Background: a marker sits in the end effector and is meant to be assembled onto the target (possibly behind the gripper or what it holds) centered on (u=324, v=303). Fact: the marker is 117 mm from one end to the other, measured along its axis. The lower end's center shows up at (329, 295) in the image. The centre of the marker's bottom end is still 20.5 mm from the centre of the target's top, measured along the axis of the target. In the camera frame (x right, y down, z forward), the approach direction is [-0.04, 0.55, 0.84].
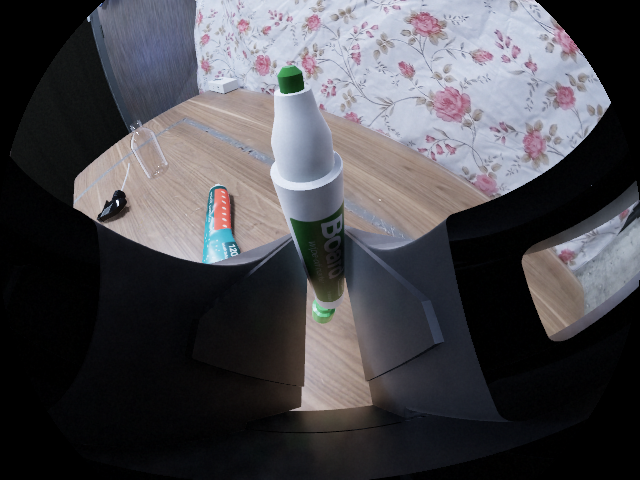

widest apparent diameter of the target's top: 16 px
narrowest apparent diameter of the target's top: 15 px
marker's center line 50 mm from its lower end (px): (322, 253)
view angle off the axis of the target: 17°
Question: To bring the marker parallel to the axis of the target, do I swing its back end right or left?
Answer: right
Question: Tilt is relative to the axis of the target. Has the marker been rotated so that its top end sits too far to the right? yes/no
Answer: no
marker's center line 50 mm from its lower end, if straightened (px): (339, 254)
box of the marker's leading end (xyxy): [315, 282, 344, 309]
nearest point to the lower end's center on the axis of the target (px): (326, 293)
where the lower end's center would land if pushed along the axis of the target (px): (327, 305)
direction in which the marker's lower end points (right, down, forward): [0.10, 0.55, 0.83]
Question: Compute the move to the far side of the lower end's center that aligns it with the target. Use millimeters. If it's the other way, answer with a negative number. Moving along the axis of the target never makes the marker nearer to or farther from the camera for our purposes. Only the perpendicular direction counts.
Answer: 0.8
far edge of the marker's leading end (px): (332, 282)
